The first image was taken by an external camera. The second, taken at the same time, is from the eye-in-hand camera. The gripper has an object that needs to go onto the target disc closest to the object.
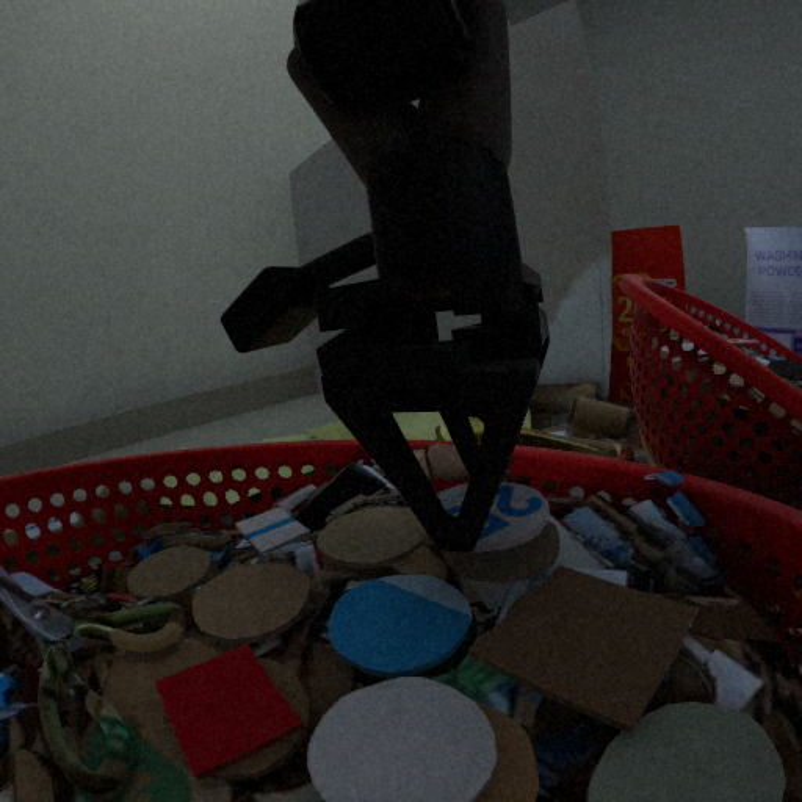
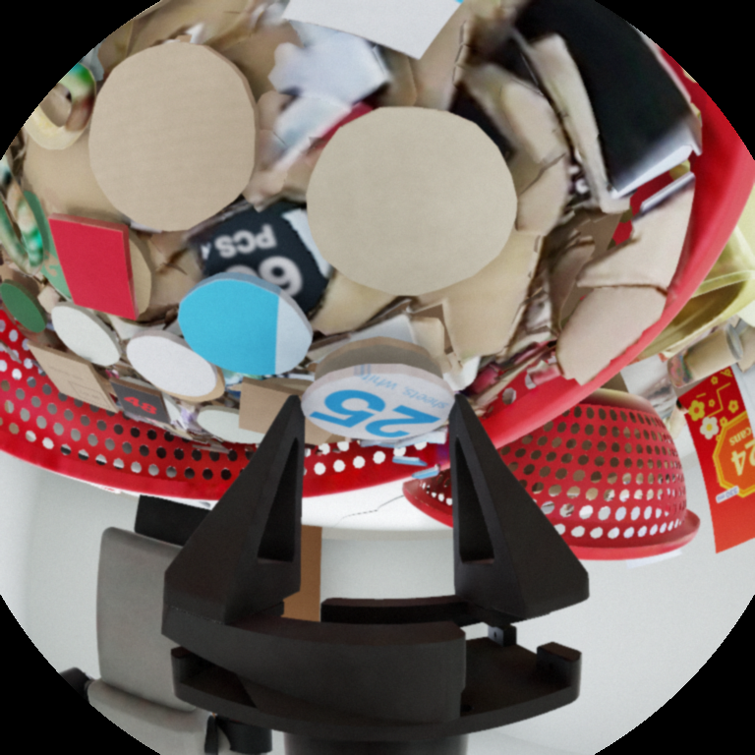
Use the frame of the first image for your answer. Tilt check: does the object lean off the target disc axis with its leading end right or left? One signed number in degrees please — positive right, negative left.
-1
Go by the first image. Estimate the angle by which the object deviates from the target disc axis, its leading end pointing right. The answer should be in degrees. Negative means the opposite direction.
-1
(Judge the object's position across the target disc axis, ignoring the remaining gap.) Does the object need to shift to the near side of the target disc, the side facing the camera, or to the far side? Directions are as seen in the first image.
near
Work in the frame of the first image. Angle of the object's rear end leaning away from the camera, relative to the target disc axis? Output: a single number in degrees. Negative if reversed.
0
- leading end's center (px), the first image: (485, 515)
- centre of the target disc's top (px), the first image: (500, 539)
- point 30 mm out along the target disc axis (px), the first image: (498, 480)
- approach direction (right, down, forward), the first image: [0.13, 0.97, 0.21]
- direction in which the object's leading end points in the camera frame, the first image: [0.11, 0.97, 0.22]
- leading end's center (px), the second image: (378, 405)
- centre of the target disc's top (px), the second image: (378, 386)
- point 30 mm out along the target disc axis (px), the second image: (379, 453)
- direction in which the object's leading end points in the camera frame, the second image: [-0.01, -0.84, 0.54]
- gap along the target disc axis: 12.6 mm
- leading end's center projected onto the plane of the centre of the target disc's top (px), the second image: (377, 378)
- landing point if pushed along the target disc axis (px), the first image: (486, 538)
